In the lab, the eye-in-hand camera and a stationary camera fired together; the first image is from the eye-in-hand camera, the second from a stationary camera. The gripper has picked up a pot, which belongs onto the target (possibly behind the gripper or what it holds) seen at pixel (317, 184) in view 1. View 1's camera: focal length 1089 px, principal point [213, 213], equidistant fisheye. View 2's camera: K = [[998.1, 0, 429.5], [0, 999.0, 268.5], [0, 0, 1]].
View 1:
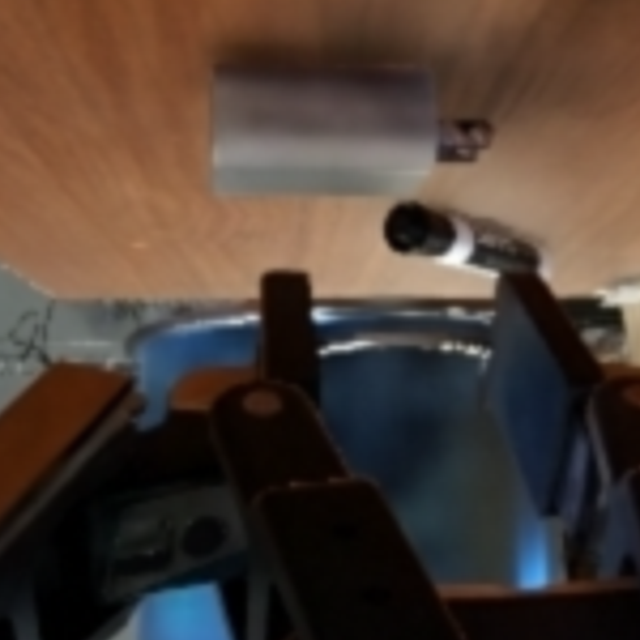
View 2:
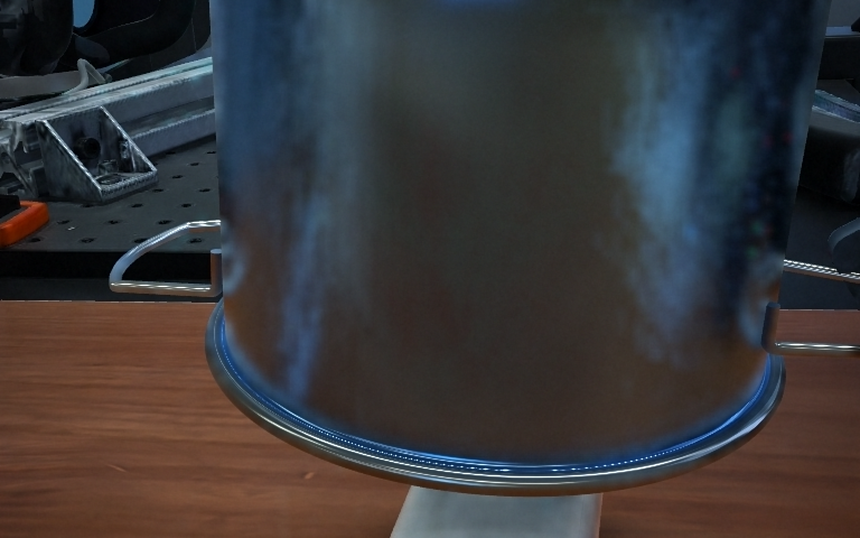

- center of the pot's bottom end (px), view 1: [350, 342]
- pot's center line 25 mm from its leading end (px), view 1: [352, 458]
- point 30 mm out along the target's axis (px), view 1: [318, 320]
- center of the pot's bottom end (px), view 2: [490, 335]
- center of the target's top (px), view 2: [497, 482]
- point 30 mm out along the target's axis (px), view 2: [492, 343]
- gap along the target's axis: 34.9 mm
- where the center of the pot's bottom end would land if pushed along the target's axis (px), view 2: [495, 503]
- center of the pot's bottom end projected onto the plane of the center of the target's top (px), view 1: [348, 183]
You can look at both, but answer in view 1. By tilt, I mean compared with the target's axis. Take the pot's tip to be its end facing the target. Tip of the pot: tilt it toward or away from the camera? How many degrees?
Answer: Toward, 5°
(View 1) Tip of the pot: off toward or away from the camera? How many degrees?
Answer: Away, 5°
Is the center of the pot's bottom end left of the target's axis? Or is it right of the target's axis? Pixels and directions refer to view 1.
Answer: right
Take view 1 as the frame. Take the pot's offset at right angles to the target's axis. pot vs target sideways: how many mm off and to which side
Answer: 6.8 mm, right
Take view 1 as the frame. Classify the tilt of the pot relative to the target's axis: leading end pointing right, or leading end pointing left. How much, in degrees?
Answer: left, 1°
